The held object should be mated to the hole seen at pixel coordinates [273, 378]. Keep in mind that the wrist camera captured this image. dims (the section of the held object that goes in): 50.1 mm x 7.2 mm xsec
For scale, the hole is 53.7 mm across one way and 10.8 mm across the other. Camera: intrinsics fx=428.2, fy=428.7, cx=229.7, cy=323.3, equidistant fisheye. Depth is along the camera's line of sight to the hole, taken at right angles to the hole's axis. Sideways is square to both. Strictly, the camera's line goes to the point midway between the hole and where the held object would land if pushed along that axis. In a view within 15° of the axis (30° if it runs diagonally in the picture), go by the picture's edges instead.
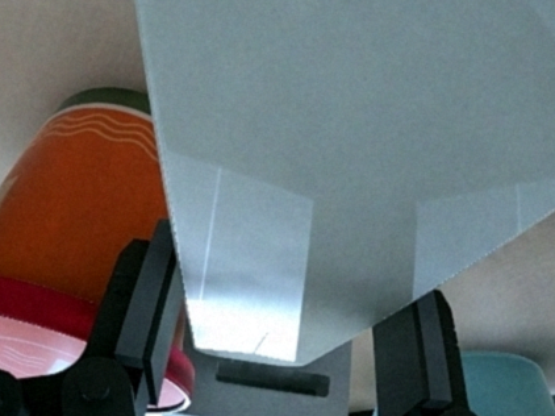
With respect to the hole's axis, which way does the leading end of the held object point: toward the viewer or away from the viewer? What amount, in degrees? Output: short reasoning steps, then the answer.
If it were straight, the held object would be seen about 20° from end-on
It's seen about 10° from end-on
Its back end leans 20 - 10 = 10° toward the viewer, so its leading end points away from the viewer
Final answer: away, 10°

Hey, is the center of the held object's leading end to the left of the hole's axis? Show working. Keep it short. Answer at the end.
Leading end at [248, 354], hole at [273, 378]
Gap along the axis ≈ 4.2 mm
Pushed straight in, it lands at [247, 356]
Its miss has a component of 32.1 px to the left
Scale that way ≈ 2.15 px/mm
Offset = 32.1 / 2.15 = 14.9 mm
Final answer: yes

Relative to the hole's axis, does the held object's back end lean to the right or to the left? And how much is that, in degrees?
right, 4°

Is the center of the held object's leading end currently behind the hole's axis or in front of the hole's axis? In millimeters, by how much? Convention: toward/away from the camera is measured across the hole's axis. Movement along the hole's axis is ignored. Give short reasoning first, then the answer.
Leading end at [248, 354], hole at [273, 378]
Gap along the axis ≈ 4.2 mm
Pushed straight in, it lands at [247, 356]
Its miss has a component of 10.6 px away from the viewer
Scale that way ≈ 2.04 px/mm
Offset = 10.6 / 2.04 = 5.2 mm
Final answer: behind, 5.2 mm

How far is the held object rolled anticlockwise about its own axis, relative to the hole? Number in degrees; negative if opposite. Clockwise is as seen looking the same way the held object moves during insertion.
1

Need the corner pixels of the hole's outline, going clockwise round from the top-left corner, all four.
[217, 358], [330, 376], [328, 398], [214, 381]

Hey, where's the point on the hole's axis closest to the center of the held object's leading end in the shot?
[274, 376]

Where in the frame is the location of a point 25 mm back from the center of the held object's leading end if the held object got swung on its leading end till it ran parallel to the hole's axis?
[254, 333]
